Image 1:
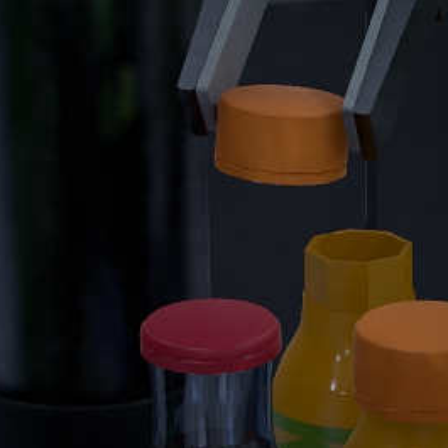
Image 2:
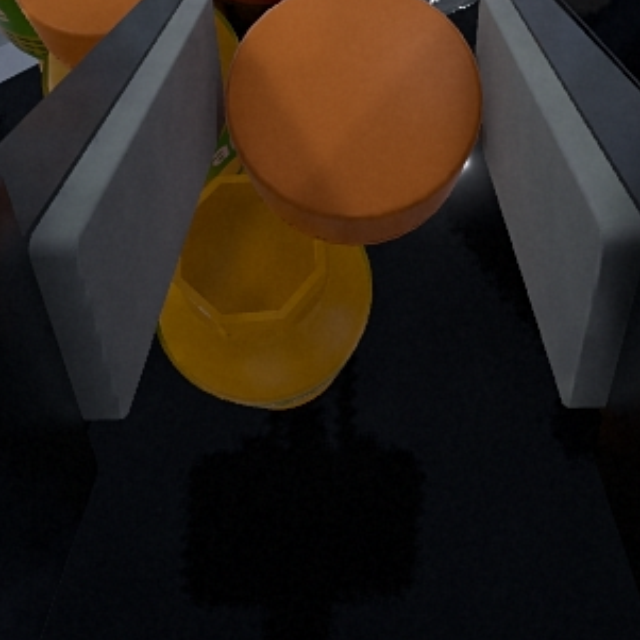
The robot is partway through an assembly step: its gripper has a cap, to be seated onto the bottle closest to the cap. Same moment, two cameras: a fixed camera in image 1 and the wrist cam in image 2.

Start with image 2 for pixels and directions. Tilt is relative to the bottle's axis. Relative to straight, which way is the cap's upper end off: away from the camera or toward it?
Its upper end is off toward the camera.
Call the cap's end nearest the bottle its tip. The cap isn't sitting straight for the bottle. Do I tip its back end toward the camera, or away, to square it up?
Away
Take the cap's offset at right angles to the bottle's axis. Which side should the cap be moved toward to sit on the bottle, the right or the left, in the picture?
left
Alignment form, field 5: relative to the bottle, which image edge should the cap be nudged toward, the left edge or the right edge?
Left edge
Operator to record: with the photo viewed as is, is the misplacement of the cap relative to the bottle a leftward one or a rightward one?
Rightward
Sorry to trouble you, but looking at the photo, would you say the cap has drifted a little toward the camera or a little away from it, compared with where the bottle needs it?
away
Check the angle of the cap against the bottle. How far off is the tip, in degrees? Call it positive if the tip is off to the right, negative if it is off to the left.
+4°
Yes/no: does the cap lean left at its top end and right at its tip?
yes
